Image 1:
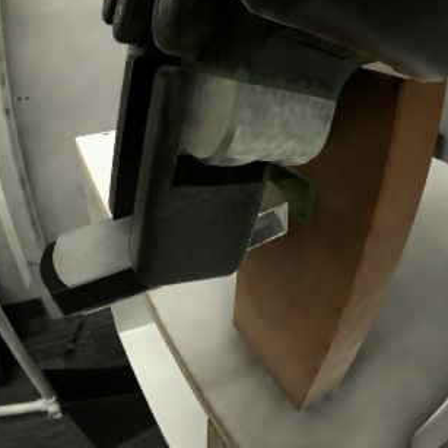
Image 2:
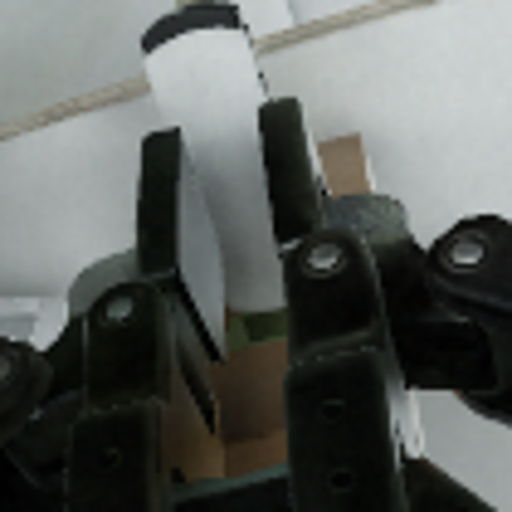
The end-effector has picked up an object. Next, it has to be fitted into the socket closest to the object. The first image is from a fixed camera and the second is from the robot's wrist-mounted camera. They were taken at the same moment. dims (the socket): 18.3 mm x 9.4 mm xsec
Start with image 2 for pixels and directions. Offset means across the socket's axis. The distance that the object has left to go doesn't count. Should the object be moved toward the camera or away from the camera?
toward the camera

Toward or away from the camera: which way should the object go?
Toward the camera

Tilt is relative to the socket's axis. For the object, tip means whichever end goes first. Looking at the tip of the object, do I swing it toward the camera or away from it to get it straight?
Away
